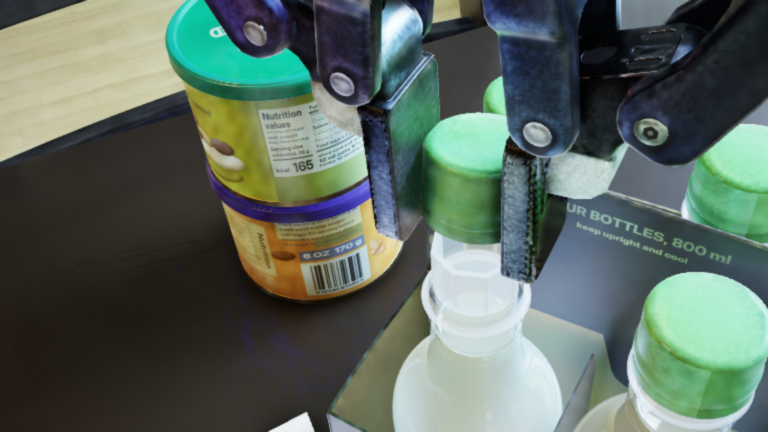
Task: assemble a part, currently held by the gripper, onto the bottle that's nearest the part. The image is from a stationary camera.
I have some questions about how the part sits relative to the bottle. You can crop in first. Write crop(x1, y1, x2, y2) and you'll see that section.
crop(350, 100, 570, 320)
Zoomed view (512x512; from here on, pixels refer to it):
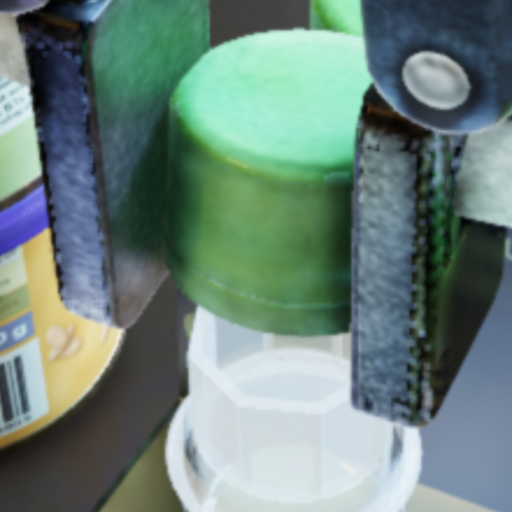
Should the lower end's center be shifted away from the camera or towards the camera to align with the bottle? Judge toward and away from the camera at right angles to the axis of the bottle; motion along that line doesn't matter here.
Towards
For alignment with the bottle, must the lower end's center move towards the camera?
Yes
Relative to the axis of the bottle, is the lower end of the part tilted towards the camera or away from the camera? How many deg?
8.0° towards
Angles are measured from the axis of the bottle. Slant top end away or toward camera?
toward
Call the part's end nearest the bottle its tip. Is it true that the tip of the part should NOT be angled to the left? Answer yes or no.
yes
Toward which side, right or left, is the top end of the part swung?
right
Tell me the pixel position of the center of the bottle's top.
(291, 334)
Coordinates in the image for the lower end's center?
(297, 250)
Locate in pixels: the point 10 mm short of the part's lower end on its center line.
(303, 164)
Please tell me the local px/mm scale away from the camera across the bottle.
7.6
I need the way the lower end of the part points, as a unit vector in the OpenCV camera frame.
[0.02, 0.78, 0.62]
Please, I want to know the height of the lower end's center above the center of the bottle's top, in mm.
8.6
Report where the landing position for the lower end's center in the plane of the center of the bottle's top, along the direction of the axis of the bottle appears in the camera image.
(297, 311)
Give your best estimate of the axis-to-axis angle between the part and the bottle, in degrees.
8.6
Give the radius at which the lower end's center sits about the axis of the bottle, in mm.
3.2
